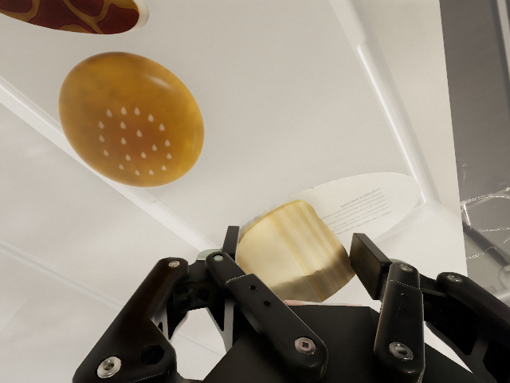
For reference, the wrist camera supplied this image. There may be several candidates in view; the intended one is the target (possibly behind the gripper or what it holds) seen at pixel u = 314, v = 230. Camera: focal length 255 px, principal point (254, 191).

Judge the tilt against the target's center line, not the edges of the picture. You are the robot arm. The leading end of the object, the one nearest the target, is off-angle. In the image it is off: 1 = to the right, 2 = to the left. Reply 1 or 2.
2
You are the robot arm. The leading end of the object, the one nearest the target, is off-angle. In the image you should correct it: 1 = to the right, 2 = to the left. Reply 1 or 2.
1
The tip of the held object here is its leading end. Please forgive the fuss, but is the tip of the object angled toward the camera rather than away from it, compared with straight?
No
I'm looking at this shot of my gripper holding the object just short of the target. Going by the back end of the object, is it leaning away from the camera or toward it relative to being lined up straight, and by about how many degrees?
Toward the camera, 24.9°
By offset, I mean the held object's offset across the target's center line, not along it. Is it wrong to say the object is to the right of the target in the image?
Yes
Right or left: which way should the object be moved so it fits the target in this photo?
right
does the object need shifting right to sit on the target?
yes
